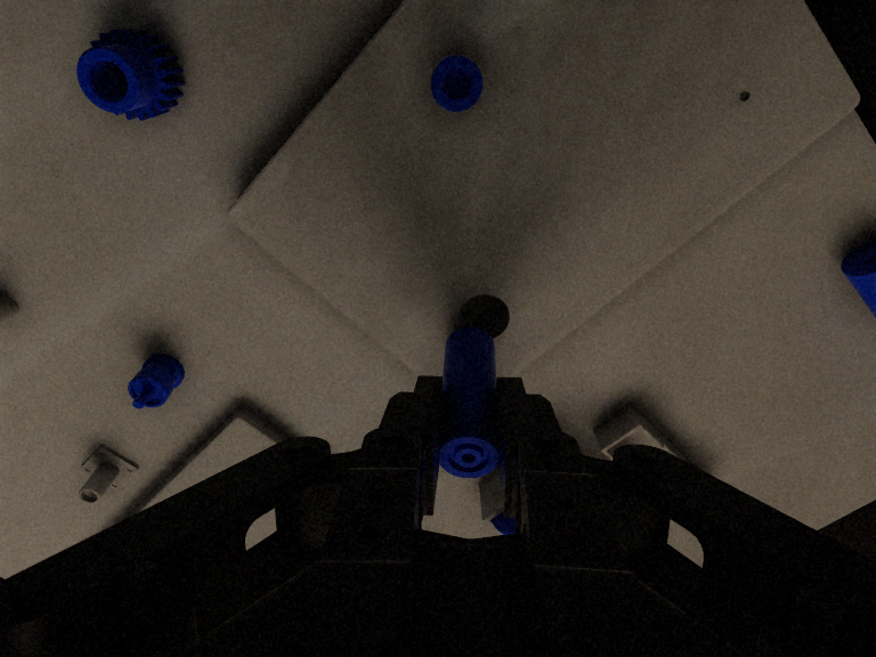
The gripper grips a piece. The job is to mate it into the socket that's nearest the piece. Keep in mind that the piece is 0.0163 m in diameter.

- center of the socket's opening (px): (483, 318)
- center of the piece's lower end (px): (469, 346)
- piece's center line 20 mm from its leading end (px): (469, 385)
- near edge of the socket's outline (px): (481, 295)
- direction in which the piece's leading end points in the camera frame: [0.05, -0.56, 0.82]
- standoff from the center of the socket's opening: 0.52 cm
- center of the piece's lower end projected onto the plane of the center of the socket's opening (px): (469, 338)
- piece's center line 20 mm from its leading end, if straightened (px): (473, 380)
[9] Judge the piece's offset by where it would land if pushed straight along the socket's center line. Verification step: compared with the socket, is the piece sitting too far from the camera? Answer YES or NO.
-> YES
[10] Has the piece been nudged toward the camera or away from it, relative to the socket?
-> Away from it
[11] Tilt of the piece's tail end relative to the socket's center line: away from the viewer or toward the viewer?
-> away
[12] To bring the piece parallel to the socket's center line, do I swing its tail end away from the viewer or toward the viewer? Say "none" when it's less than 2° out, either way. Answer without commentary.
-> toward
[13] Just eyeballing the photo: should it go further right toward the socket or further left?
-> It should go further right.
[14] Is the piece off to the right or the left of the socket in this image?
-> The left
